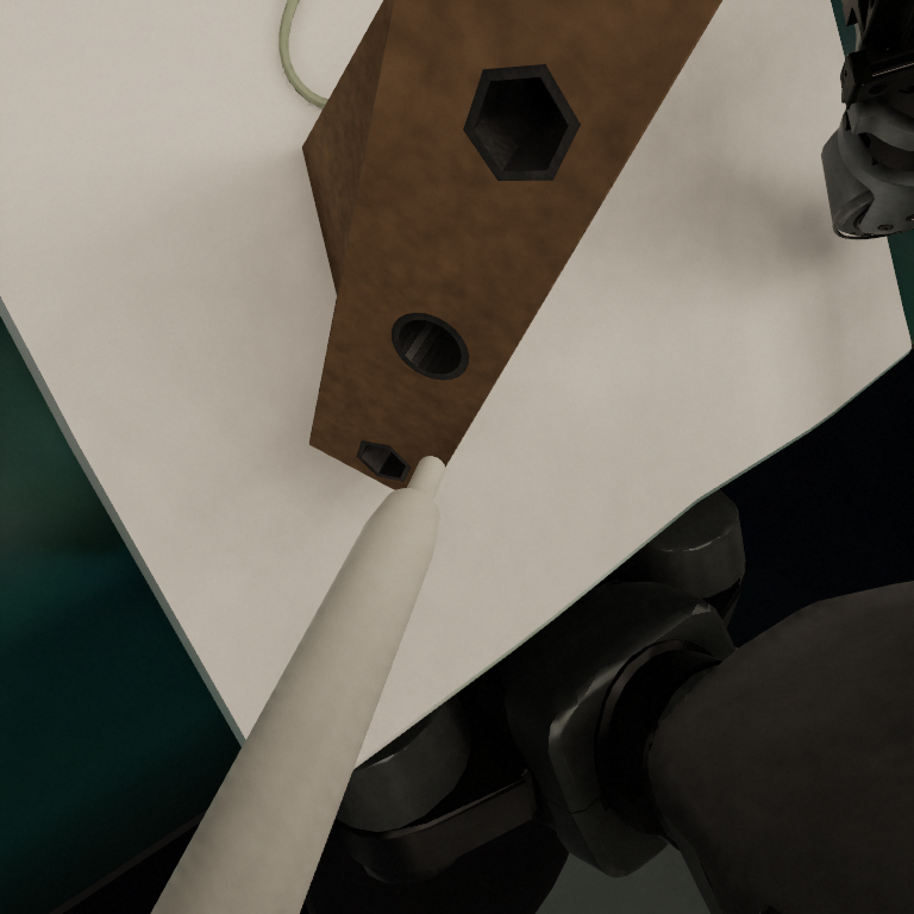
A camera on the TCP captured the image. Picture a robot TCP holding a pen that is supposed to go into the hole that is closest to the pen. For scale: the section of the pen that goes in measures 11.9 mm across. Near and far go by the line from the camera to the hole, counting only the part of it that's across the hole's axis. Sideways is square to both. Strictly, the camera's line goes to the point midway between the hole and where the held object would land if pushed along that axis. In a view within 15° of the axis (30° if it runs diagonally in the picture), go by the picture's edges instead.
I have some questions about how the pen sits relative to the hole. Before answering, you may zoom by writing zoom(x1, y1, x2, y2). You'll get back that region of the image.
zoom(140, 230, 650, 740)
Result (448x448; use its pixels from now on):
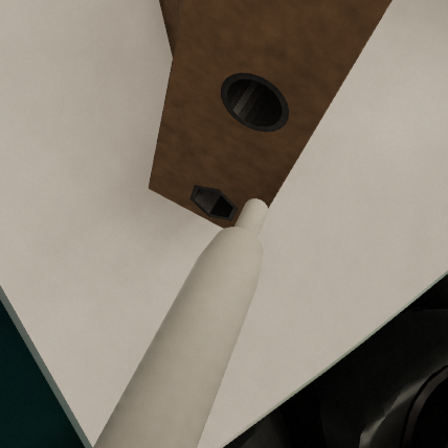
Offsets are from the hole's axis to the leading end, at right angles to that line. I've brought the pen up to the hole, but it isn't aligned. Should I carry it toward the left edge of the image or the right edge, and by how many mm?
The left edge, 12.3 mm
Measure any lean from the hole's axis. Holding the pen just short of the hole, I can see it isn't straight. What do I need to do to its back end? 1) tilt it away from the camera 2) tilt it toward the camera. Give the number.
1
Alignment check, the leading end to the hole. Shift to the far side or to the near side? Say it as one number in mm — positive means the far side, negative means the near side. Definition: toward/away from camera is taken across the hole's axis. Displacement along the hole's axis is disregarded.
-1.0
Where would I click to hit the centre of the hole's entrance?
(254, 103)
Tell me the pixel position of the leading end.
(256, 208)
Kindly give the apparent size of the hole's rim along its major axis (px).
61 px
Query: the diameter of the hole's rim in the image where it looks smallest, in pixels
41 px
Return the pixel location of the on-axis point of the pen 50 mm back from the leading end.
(165, 405)
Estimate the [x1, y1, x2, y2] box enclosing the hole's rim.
[227, 78, 282, 126]
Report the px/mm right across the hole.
4.2
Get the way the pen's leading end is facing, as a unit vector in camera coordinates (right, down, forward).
[0.22, -0.53, 0.82]
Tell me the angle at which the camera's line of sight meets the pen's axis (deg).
37°
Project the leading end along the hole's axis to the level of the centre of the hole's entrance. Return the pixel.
(297, 132)
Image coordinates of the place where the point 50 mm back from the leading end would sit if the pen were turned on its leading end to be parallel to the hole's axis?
(134, 439)
